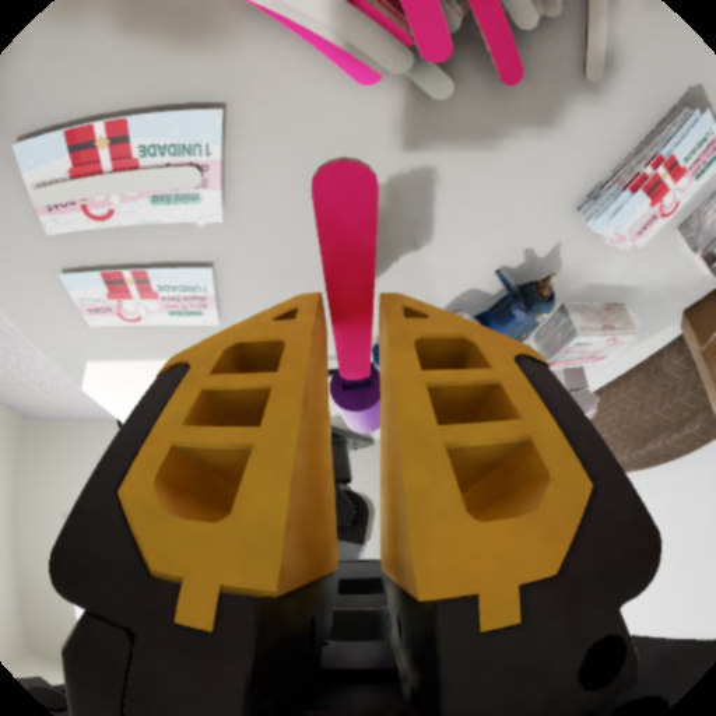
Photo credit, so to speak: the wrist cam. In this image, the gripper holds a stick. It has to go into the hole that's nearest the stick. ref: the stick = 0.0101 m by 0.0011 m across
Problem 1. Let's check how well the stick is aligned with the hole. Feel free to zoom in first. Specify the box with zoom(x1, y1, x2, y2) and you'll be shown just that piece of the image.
zoom(300, 300, 440, 440)
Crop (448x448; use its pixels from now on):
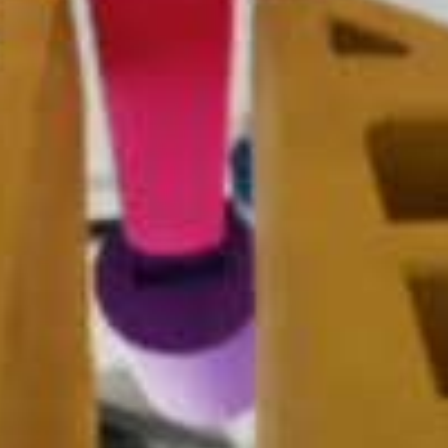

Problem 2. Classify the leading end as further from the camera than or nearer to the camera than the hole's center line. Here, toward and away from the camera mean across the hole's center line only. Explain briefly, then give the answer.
Leading end at (175, 249), hole at (178, 271)
Gap along the axis ≈ 10.9 mm
Pushed straight in, it lands at (185, 284)
Its miss has a component of 14.6 px nearer to the camera
Scale that way ≈ 7.83 px/mm
Offset = 14.6 / 7.83 = 1.9 mm
Answer: Nearer

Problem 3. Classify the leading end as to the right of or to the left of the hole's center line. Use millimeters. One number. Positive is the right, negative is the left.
0.4

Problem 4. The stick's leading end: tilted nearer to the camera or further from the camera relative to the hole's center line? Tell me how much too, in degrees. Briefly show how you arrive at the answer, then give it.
If it were straight, the stick would be seen about 23° from end-on
It's seen about 22° from end-on
Its rear end leans 23 - 22 = 1° nearer to the camera, so its leading end points further from the camera
Answer: Further, 1°

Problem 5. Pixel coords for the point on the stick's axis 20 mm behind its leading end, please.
(170, 168)

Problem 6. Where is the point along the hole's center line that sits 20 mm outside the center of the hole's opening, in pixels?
(156, 200)

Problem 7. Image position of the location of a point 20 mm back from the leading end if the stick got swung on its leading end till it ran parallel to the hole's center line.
(150, 167)
